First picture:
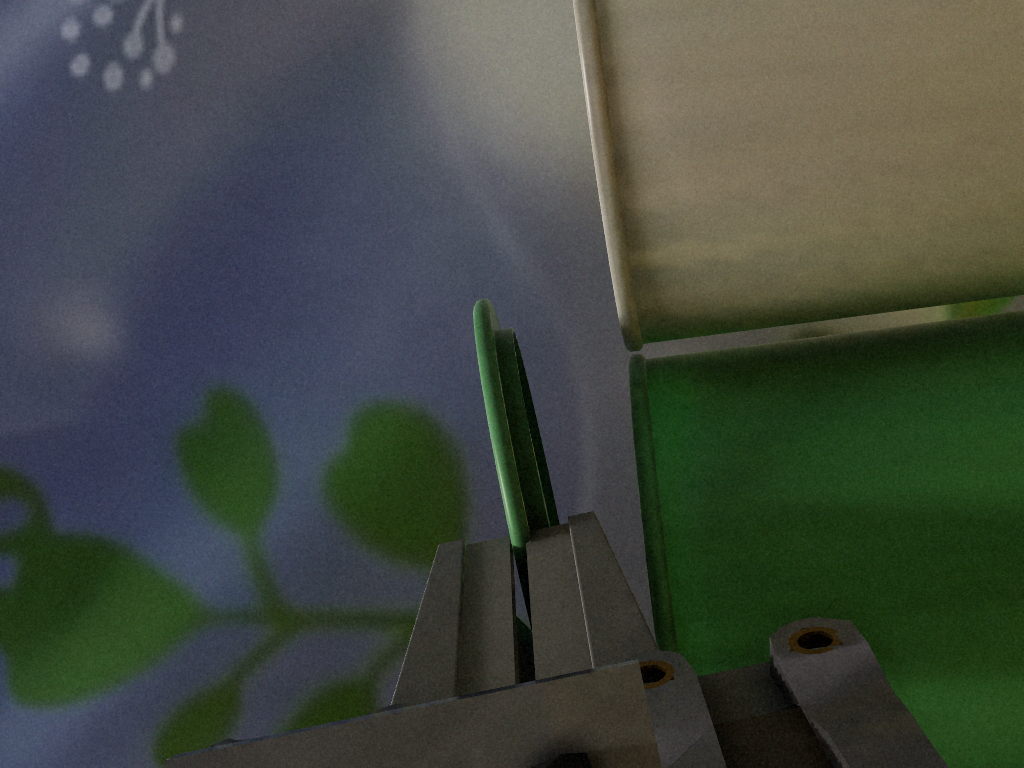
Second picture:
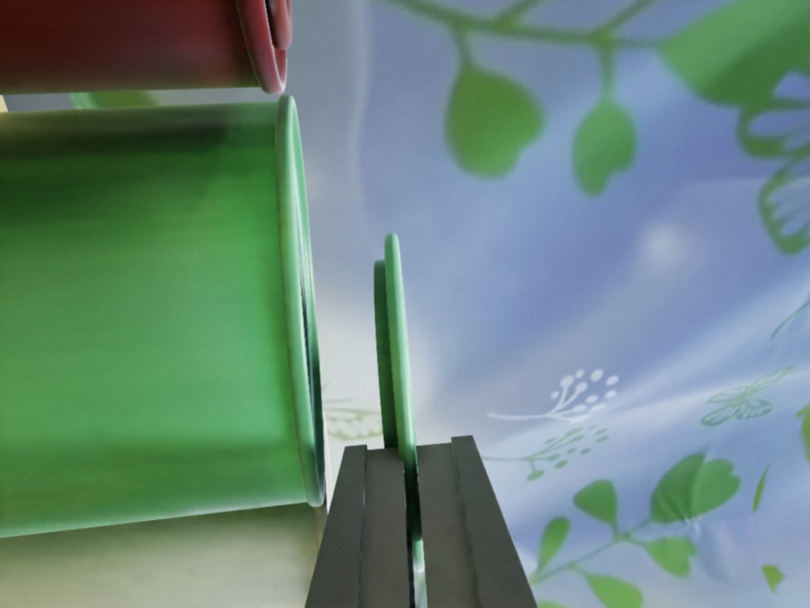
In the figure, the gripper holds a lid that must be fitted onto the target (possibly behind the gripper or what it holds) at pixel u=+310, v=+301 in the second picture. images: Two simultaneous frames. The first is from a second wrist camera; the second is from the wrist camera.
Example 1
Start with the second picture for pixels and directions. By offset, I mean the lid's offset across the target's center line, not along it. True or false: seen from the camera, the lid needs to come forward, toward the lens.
True
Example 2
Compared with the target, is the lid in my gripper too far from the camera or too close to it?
It's too far from the camera.
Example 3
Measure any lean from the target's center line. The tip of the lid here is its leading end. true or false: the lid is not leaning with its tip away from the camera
false
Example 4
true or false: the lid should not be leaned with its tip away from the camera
true
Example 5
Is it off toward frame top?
No
